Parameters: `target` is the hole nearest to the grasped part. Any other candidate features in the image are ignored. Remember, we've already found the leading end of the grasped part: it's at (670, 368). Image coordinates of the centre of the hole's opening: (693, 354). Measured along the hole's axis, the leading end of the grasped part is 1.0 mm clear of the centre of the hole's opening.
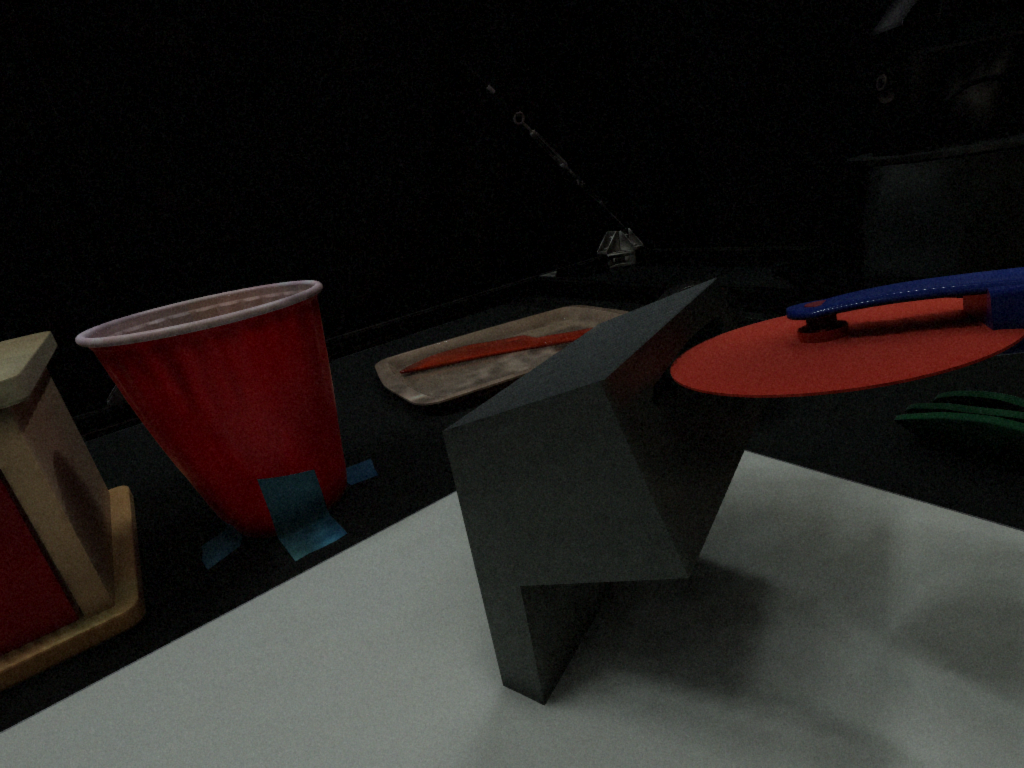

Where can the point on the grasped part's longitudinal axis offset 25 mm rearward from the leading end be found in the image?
(794, 347)
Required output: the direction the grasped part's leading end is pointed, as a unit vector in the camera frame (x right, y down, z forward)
[-0.91, 0.16, 0.39]
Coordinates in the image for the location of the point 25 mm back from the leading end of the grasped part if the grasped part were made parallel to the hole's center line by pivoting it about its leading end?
(788, 332)
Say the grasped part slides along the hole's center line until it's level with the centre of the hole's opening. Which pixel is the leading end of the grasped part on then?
(666, 369)
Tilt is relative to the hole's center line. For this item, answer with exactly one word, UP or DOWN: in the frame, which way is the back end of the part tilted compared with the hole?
DOWN
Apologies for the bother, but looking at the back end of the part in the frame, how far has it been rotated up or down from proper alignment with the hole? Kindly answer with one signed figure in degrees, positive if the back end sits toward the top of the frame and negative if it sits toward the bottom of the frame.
-8°
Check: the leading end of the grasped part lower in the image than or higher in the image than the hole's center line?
lower
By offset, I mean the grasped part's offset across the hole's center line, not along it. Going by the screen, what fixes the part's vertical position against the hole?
Bring it higher
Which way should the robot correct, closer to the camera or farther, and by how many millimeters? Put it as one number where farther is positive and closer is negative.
+19 mm
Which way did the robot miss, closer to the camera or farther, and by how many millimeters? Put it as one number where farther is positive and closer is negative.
-19 mm
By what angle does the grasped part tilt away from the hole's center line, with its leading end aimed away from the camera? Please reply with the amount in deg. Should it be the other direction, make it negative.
-16
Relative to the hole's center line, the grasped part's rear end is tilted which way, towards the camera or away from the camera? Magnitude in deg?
16° away
